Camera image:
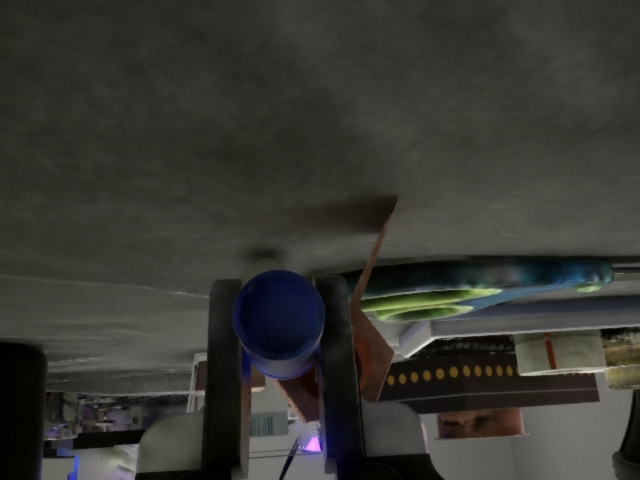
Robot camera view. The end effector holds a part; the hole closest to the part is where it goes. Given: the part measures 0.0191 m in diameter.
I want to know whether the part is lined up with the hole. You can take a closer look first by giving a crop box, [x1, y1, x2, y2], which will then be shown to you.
[90, 170, 400, 480]
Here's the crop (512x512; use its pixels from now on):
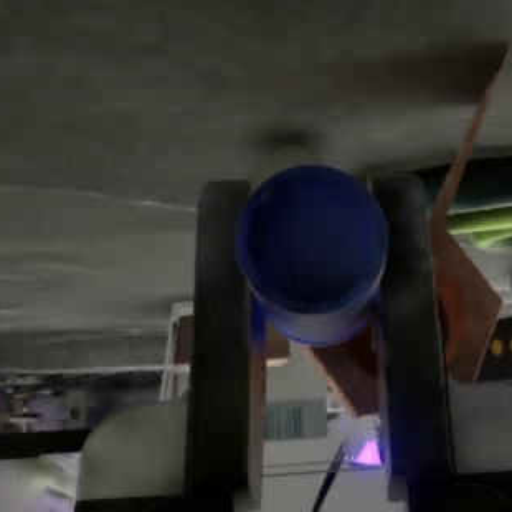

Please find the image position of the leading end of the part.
(319,281)

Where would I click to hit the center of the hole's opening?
(400,314)

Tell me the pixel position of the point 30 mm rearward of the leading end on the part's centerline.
(314,244)

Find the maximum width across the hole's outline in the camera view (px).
135 px

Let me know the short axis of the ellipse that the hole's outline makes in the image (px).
131 px

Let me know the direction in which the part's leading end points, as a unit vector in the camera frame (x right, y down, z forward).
[-0.04, 0.31, 0.95]

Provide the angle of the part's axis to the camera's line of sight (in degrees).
8 degrees

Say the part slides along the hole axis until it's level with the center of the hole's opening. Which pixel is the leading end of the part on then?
(319,283)

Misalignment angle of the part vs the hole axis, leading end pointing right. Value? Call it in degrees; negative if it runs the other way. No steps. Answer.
1

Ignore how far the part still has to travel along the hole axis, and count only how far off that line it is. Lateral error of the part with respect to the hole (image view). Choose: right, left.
Left

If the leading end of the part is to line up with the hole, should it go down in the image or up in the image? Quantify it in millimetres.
Down, 4.6 mm

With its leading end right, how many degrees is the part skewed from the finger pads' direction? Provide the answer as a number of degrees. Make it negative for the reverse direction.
1
